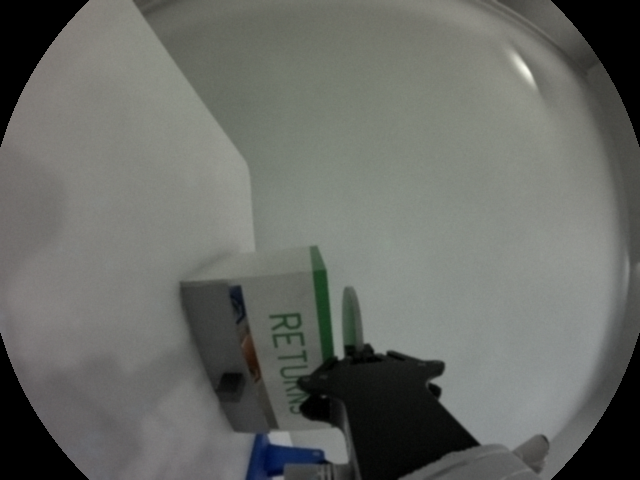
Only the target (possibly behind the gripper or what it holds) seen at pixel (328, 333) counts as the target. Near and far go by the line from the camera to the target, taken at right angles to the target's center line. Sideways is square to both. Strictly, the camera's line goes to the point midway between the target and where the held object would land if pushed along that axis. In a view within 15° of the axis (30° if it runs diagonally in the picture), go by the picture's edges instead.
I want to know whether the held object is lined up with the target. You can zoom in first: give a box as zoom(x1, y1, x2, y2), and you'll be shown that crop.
zoom(140, 100, 520, 480)
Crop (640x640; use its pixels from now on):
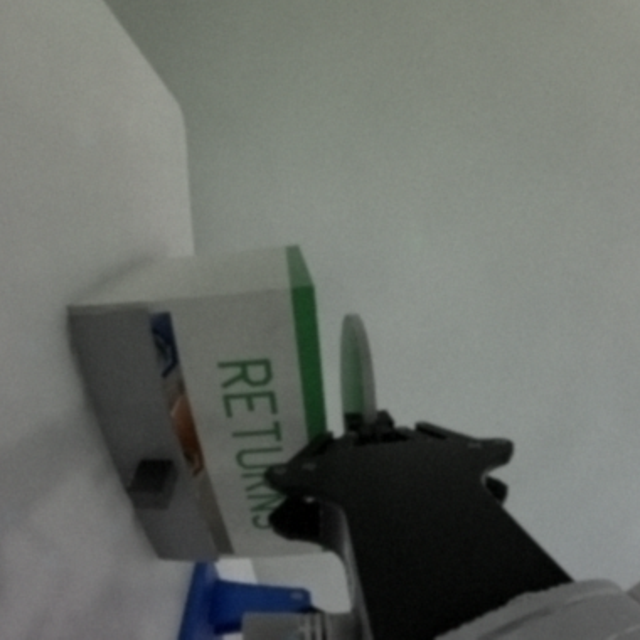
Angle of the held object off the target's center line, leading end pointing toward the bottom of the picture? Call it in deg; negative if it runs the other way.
-4
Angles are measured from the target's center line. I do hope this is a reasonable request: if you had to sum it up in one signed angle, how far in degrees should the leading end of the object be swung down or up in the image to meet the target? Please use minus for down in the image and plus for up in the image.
-4°
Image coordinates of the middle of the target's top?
[317, 392]
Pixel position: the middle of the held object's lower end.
[349, 399]
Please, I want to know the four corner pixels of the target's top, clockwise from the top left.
[298, 244], [314, 284], [338, 551], [318, 441]
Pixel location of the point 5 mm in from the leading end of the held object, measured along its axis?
[358, 399]
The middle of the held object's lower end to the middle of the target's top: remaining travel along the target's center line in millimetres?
17.8 mm
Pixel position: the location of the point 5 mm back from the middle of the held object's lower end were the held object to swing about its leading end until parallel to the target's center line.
[358, 398]
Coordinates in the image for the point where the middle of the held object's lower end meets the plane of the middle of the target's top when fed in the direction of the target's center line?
[320, 403]
